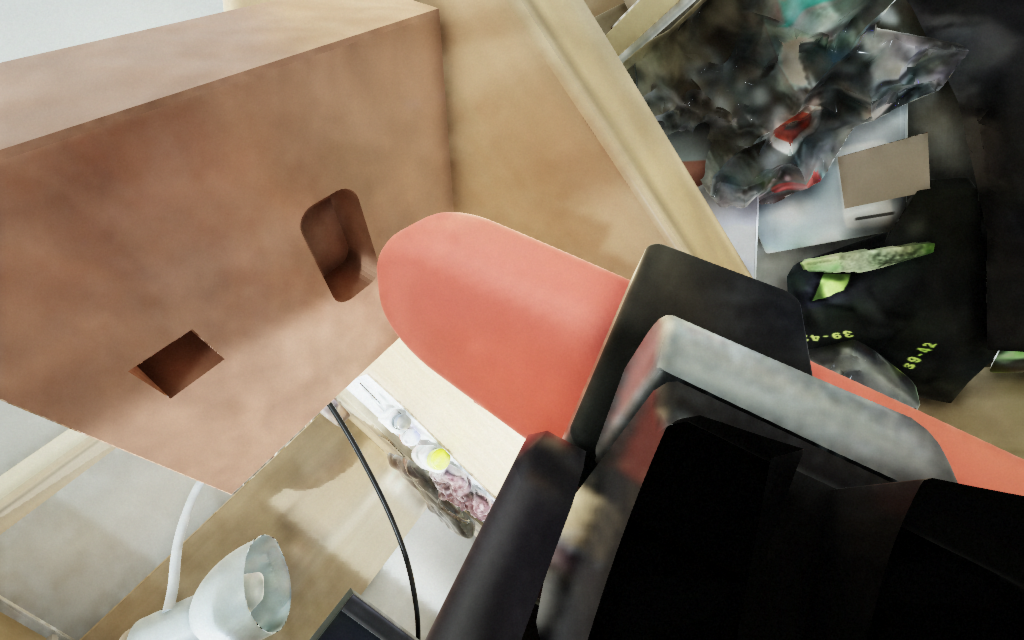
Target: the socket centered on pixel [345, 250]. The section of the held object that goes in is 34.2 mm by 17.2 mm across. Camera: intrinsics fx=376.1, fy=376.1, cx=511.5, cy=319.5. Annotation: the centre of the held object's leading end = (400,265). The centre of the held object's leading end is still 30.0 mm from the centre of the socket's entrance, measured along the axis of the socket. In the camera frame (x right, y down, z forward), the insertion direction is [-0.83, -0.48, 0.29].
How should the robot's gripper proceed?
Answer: Turn the held object 11° anticlockwise, as seen from its back end. Shift the held object 3.8 mm toward the bottom of the picture and 17.1 mm further from the camera. Then push it straight in.
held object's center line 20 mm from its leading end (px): (474,310)
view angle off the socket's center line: 48°
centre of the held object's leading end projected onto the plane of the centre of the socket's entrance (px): (307,210)
